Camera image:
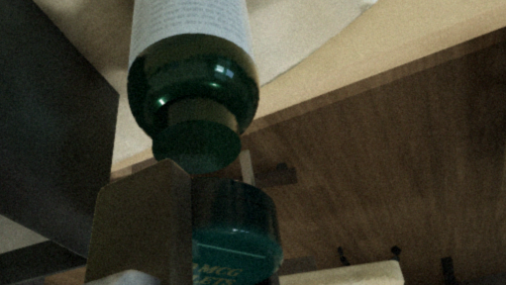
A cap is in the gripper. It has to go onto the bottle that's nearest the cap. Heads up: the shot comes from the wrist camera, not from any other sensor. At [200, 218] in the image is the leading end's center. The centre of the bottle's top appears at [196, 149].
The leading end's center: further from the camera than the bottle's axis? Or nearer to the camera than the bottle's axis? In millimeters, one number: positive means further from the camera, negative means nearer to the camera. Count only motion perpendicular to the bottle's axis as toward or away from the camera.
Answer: -15

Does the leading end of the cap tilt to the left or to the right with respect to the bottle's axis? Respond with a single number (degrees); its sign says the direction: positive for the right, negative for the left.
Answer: 0

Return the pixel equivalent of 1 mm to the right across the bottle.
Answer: 2.9

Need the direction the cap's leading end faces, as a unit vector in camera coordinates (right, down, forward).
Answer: [-0.08, -0.79, 0.61]

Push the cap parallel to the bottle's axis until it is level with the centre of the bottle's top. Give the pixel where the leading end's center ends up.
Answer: [196, 120]

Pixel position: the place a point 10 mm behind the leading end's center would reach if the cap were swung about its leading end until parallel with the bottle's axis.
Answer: [202, 254]

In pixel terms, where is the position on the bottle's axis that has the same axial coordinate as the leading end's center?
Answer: [200, 242]

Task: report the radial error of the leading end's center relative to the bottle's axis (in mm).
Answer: 15 mm
